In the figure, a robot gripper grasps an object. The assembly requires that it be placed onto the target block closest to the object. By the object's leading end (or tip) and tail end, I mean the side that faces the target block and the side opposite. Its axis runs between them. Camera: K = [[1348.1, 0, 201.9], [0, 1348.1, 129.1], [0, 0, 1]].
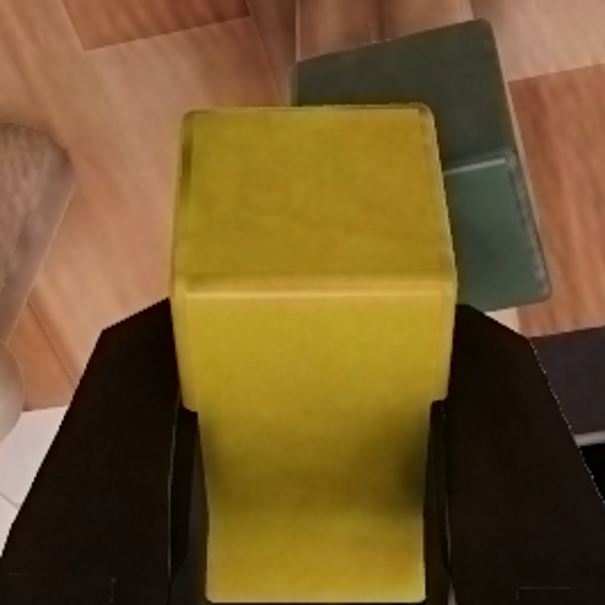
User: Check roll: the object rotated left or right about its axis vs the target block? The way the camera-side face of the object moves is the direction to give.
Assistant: Right

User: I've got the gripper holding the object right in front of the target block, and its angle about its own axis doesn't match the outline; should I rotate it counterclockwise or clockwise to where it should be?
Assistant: Rotate it 15° counterclockwise.

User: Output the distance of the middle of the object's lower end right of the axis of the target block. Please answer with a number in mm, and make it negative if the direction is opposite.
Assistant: -15.2

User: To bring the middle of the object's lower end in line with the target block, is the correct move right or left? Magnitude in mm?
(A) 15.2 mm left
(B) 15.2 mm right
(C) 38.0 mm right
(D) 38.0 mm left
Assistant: B

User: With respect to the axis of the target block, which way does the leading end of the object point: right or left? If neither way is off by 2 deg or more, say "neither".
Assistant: neither

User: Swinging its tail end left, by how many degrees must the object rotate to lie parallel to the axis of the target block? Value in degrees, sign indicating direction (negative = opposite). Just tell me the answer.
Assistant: 1

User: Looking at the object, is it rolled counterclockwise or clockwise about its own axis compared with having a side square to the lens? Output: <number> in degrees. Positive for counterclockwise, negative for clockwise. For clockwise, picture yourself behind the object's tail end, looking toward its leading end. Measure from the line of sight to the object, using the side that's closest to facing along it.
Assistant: -1

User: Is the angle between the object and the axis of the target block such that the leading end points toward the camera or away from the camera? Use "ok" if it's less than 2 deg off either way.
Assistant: ok

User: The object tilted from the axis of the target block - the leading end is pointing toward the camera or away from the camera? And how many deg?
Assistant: Toward, 1 deg
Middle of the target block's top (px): (425, 254)
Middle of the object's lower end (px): (307, 279)
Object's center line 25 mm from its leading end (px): (313, 441)
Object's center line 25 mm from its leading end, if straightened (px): (310, 439)
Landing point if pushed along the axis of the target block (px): (307, 260)
